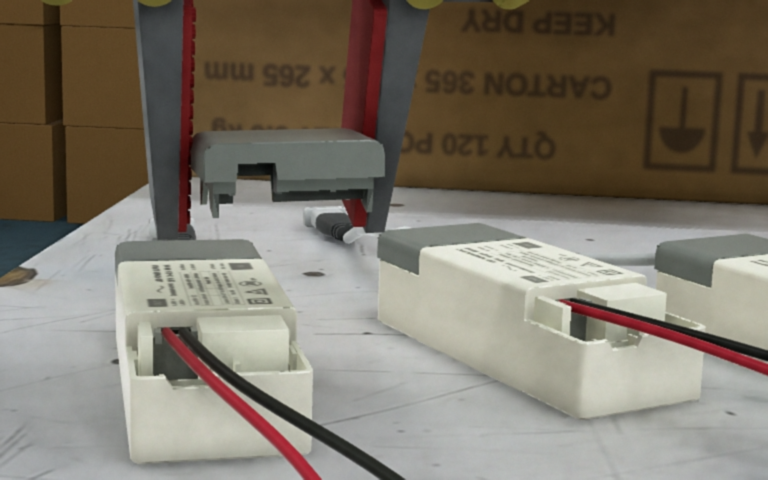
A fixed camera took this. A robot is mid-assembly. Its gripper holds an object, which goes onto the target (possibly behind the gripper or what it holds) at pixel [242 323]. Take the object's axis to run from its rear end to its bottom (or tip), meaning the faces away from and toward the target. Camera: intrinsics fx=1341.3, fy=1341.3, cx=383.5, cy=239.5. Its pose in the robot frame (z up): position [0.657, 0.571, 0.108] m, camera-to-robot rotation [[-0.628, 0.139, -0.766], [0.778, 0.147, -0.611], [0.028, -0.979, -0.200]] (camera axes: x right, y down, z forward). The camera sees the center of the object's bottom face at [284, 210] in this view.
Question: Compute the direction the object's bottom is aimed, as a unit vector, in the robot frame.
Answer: [0.00, 0.02, -1.00]
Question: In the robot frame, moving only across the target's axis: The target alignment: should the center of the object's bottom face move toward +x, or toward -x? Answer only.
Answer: +x
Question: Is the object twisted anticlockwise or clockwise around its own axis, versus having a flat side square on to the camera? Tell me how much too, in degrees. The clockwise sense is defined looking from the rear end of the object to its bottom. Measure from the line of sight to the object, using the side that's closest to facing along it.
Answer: 11° anticlockwise
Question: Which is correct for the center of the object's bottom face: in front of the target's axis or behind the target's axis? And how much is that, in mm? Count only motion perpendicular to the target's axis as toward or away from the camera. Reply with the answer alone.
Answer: 1.5 mm behind
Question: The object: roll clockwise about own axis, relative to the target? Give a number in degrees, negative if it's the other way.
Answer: -1
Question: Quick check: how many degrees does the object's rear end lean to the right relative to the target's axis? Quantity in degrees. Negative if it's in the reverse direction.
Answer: -1
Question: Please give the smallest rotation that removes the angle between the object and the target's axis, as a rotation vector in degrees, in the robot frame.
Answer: [-1, 0, 0]
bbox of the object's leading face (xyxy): [200, 199, 372, 221]
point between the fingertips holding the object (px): [266, 205]
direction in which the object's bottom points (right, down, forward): [-0.01, 0.98, 0.19]
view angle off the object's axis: 80°
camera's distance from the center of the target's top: 31.1 cm
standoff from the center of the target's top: 26.3 mm
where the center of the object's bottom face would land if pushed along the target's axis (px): [283, 321]
